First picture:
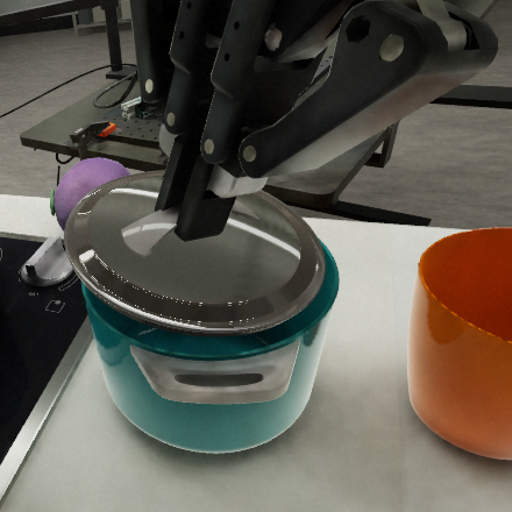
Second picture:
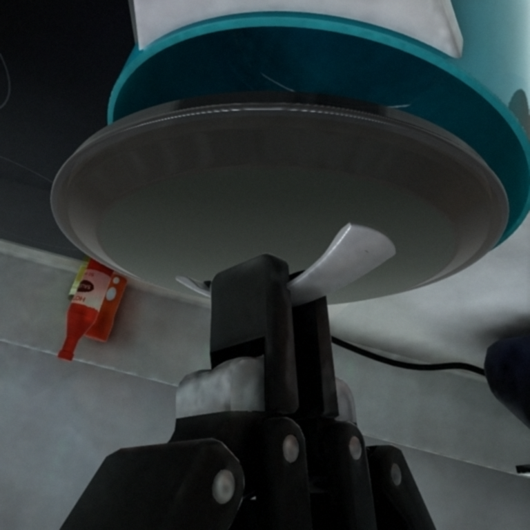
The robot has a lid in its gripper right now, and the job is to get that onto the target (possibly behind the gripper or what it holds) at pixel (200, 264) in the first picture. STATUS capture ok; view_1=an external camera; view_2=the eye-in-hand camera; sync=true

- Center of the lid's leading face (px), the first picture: (186, 243)
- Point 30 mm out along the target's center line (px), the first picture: (199, 210)
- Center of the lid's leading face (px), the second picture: (276, 231)
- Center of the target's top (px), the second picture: (305, 196)
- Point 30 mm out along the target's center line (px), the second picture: (282, 294)
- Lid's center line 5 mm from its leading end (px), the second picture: (275, 248)
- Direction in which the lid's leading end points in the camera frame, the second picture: [0.04, -0.93, 0.35]
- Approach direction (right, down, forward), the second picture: [0.23, -0.90, 0.37]
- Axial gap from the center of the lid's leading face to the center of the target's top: 12.5 mm
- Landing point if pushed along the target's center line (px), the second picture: (286, 192)
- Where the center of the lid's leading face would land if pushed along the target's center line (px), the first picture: (187, 264)

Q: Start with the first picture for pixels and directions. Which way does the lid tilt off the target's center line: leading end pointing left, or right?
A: Left

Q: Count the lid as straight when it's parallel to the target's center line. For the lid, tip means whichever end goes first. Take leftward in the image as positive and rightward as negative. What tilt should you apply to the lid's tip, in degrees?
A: -11°

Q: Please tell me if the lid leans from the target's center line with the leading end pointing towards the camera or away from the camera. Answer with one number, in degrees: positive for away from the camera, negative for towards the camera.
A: 3

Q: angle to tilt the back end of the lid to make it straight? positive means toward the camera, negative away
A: -3°

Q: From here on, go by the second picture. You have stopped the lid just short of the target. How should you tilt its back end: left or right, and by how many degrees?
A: Left, 11°

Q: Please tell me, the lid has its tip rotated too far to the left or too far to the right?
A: Too far to the left.
